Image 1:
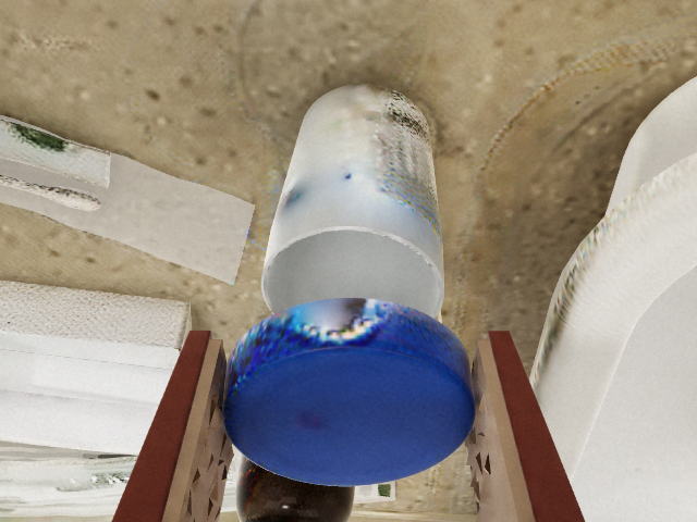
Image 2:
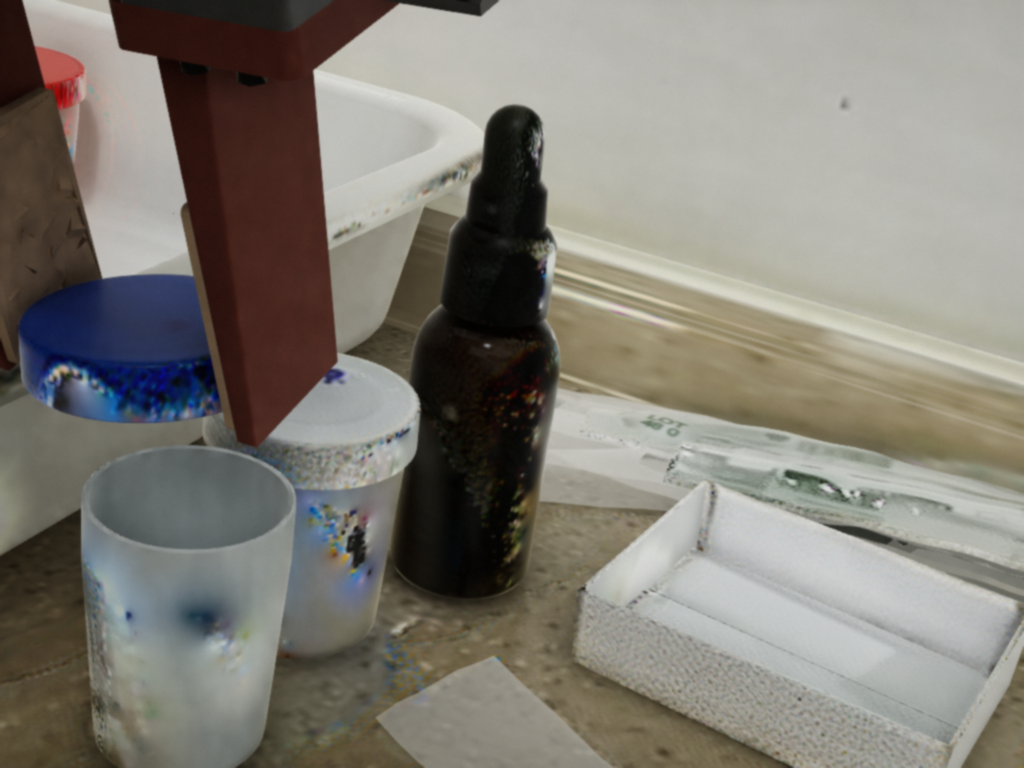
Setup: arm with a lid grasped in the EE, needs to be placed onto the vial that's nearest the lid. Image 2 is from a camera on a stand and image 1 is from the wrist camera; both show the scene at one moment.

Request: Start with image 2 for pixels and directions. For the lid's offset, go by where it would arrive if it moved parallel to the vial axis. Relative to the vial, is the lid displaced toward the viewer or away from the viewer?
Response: Toward the viewer
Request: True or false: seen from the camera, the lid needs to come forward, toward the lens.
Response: False
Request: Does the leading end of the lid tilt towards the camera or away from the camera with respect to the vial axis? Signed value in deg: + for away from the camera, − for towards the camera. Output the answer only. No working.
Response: -2
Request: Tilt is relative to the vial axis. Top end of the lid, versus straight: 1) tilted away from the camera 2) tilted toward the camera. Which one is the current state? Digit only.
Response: 1
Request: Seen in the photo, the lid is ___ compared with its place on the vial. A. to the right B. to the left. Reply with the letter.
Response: B
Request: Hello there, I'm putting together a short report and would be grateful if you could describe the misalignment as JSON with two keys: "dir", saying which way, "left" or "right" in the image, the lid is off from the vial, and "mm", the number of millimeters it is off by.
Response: {"dir": "left", "mm": 6.7}
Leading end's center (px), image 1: x=348, y=376
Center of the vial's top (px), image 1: x=352, y=293
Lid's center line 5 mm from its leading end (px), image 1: x=348, y=402
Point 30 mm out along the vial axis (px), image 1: x=341, y=424
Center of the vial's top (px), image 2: x=190, y=494
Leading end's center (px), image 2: x=154, y=370
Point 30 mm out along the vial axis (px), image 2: x=197, y=336
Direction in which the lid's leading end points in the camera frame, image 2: [-0.06, 0.91, 0.40]
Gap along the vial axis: 27.0 mm
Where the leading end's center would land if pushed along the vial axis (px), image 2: x=149, y=515
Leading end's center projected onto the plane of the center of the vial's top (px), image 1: x=357, y=260
